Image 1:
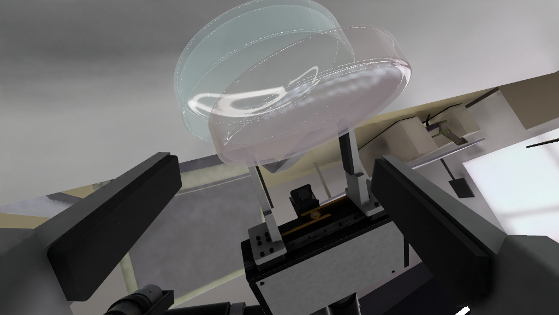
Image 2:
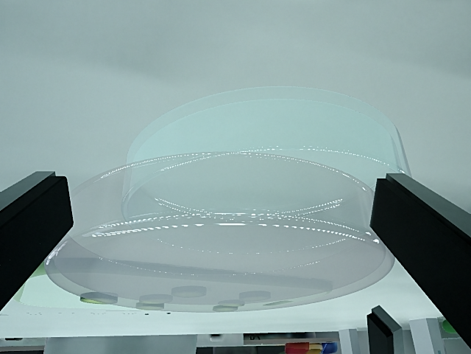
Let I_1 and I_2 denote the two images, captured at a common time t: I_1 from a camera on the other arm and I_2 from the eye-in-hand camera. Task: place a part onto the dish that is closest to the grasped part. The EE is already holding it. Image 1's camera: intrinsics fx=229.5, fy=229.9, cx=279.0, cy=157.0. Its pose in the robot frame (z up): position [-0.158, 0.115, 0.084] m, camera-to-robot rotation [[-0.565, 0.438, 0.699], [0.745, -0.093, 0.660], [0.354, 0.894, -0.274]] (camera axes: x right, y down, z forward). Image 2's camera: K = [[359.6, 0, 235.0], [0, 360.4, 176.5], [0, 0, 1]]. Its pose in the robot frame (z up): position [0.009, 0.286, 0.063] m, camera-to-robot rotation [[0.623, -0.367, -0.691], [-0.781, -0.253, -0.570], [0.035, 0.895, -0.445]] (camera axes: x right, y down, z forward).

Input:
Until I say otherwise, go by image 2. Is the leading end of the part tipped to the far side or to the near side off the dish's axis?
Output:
Far side
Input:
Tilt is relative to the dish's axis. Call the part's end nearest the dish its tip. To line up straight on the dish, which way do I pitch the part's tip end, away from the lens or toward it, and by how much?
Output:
Toward the lens, 3°
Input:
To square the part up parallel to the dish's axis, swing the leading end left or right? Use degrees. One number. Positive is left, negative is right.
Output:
0
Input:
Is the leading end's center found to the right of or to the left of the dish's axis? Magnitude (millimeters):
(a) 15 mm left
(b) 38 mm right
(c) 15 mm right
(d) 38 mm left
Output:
a
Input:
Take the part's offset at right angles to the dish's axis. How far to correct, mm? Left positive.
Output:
-15 mm
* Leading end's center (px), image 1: (301, 103)
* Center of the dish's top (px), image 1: (273, 104)
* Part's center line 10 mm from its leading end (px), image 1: (308, 118)
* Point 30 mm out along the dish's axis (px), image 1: (292, 150)
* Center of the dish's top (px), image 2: (264, 219)
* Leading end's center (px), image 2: (222, 235)
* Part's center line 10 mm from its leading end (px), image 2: (222, 264)
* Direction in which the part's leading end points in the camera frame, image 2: [-0.03, -0.87, 0.50]
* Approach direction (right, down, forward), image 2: [-0.03, -0.89, 0.44]
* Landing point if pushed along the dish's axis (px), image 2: (222, 220)
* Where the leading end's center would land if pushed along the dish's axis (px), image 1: (297, 95)
